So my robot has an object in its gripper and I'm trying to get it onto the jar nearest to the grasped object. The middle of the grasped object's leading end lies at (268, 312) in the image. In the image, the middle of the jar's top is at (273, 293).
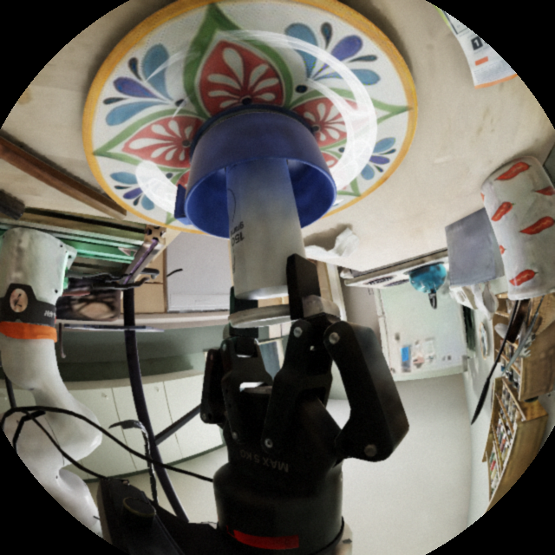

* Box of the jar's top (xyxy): [235, 284, 311, 299]
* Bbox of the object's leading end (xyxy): [227, 303, 309, 319]
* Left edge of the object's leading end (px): (228, 318)
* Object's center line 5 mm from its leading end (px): (269, 320)
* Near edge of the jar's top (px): (273, 286)
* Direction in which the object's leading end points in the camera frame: [-0.15, -0.95, 0.29]
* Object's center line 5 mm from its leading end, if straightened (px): (269, 320)
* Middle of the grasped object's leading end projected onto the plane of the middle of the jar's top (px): (266, 293)
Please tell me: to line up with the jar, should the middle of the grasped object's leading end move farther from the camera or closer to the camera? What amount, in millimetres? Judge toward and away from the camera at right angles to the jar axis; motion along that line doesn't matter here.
Can't tell exactly from this view: probably between 7.0 mm closer and 12.0 mm farther. I'd look again from closer, or from another side.
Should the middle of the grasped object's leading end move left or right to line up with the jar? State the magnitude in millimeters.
Right, 4.6 mm
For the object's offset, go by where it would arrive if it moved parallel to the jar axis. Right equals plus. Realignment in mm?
4.6 mm
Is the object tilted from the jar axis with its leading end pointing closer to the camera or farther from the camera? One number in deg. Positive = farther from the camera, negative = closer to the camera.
5
